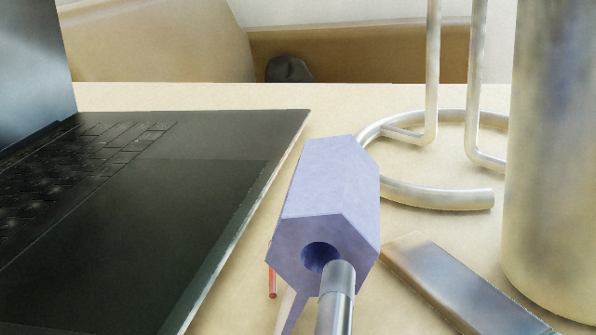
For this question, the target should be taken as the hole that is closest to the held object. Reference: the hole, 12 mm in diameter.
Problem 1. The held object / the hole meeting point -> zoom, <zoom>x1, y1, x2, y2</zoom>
<zoom>270, 165, 440, 335</zoom>
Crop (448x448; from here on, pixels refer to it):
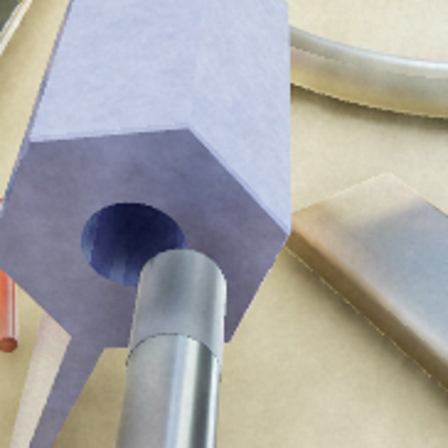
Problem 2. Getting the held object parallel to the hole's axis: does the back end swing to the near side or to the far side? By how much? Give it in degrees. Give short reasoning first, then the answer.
If it were straight, the held object would be seen about 40° from end-on
It's seen about 35° from end-on
Its back end leans 40 - 35 = 5° to the near side, so its leading end points to the far side
=> far side, 5°
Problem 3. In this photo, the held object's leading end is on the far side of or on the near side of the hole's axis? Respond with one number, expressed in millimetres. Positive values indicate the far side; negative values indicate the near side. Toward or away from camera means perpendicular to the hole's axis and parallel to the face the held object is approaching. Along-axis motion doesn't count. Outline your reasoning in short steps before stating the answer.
Leading end at (182, 279), hole at (133, 245)
Gap along the axis ≈ 7.0 mm
Pushed straight in, it lands at (187, 239)
Its miss has a component of 14.5 px to the near side
Scale that way ≈ 7.03 px/mm
Offset = 14.5 / 7.03 = 2.1 mm
=> -2.1
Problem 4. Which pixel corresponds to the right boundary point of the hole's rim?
(186, 253)
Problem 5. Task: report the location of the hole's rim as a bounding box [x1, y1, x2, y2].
[80, 202, 186, 287]
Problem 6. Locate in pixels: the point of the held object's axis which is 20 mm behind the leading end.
(169, 405)
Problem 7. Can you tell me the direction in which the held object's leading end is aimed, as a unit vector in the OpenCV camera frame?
[0.14, -0.38, 0.92]
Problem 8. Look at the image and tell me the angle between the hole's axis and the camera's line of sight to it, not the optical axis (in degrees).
39°
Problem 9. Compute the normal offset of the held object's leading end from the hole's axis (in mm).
6.2 mm
